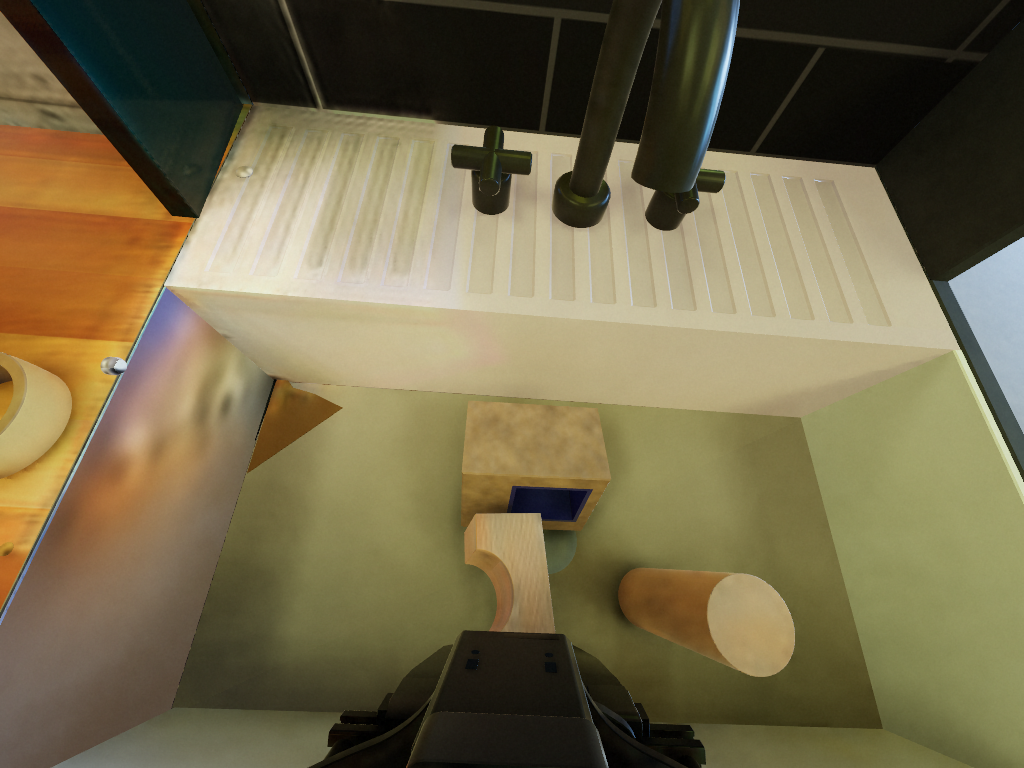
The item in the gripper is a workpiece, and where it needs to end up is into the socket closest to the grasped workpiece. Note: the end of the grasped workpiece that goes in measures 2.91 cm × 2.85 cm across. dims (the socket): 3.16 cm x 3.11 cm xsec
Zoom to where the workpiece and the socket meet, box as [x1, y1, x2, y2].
[340, 390, 640, 690]
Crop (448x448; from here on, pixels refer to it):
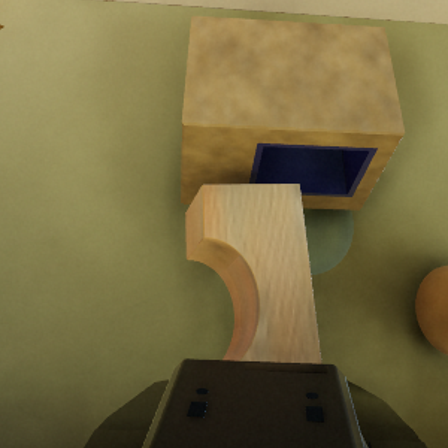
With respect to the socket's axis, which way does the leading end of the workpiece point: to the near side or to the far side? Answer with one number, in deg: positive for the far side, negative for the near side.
-8
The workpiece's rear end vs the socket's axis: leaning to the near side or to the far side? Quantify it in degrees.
far side, 8°
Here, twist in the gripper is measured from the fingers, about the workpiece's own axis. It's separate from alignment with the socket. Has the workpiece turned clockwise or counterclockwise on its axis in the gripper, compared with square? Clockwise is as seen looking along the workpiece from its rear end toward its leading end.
clockwise
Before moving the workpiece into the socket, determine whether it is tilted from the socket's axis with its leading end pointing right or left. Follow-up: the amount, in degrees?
left, 5°
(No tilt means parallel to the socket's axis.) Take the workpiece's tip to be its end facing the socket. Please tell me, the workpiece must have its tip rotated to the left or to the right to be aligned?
To the right.
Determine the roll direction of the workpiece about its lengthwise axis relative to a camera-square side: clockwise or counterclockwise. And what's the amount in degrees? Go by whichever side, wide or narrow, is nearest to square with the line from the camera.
clockwise, 15°
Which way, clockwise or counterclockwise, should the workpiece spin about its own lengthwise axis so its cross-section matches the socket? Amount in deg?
counterclockwise, 9°
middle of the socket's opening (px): [308, 172]
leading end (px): [240, 198]
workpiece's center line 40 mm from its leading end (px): [251, 351]
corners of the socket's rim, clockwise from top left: [263, 146], [369, 151], [347, 194], [253, 190]
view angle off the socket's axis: 65°
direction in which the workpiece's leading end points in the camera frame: [-0.09, -0.82, 0.56]
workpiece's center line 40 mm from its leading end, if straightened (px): [238, 348]
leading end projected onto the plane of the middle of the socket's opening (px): [240, 173]
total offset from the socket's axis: 21.2 mm
